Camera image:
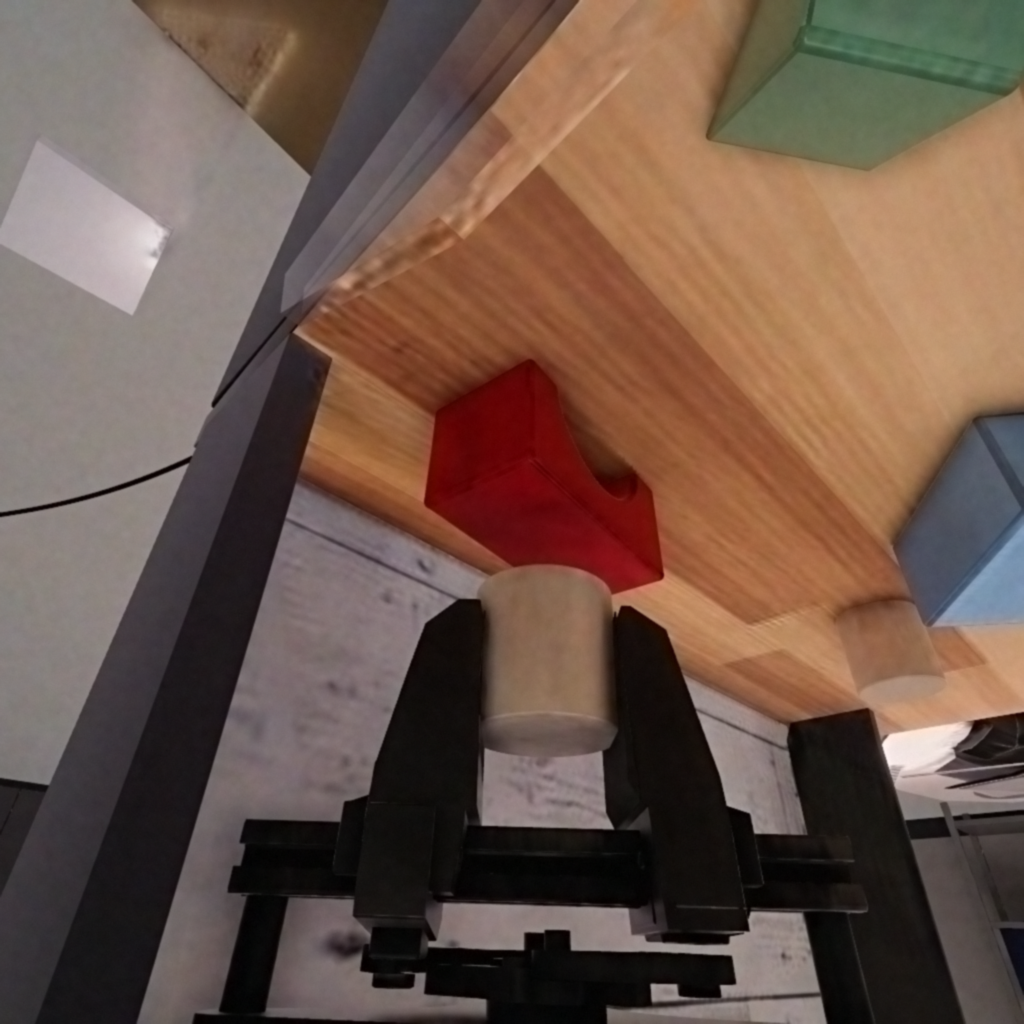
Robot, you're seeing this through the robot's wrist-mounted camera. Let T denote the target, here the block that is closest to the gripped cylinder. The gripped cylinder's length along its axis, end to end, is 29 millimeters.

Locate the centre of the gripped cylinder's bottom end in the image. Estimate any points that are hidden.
(543, 597)
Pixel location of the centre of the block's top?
(553, 547)
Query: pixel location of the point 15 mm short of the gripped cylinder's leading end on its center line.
(544, 664)
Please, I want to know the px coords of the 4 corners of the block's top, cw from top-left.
(419, 506), (531, 455), (667, 581), (569, 610)
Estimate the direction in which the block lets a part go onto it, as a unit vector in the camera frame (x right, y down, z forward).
[0.02, -0.81, 0.58]
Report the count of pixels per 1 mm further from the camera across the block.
2.2
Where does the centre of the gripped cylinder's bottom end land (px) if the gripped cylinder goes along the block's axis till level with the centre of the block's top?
(543, 531)
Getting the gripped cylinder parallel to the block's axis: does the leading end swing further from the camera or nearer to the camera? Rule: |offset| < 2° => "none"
none
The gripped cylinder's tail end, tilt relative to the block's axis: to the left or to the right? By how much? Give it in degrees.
0.0°
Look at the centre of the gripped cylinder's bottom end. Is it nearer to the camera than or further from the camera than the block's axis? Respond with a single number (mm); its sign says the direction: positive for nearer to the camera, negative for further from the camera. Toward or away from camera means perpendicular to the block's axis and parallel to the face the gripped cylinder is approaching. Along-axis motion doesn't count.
+6.6
